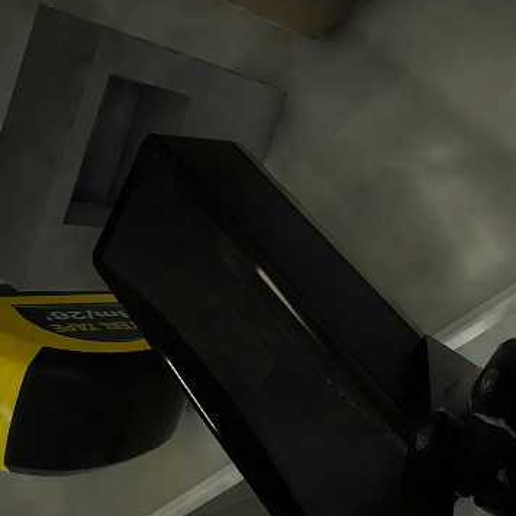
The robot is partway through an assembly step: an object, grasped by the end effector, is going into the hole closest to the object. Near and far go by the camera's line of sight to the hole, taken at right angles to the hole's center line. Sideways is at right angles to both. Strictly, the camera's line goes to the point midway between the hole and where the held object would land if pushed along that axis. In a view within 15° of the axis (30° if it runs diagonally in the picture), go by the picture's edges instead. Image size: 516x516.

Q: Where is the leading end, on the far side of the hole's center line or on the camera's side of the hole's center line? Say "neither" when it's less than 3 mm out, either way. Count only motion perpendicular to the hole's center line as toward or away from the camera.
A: neither
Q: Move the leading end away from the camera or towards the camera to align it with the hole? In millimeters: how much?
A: Away, 1.5 mm
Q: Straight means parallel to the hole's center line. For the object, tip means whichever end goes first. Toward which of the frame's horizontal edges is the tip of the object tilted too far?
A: Toward the top edge
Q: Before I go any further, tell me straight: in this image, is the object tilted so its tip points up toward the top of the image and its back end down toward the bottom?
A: Yes
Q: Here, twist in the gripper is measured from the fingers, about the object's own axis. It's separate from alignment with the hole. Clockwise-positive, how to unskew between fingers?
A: +7.6°
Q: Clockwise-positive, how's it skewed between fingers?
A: -7.6°
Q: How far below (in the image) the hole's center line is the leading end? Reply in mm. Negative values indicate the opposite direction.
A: 5.4
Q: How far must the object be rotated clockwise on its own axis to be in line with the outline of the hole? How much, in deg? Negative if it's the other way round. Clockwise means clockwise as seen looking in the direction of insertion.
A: 6.2
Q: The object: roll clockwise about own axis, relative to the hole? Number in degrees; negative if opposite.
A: -6.2
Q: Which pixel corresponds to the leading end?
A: (162, 196)
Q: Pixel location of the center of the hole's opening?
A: (129, 157)
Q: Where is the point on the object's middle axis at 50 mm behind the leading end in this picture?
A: (257, 310)
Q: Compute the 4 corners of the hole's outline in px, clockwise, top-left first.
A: (110, 72), (191, 96), (146, 231), (61, 225)
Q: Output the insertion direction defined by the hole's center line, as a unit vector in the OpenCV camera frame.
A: [-0.78, -0.37, 0.51]
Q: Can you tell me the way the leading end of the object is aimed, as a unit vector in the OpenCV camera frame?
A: [-0.65, -0.61, 0.45]
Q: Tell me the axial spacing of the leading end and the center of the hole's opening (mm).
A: 22.9 mm
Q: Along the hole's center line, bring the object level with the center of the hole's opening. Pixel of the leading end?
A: (117, 170)
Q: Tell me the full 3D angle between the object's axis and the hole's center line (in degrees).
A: 16.5°
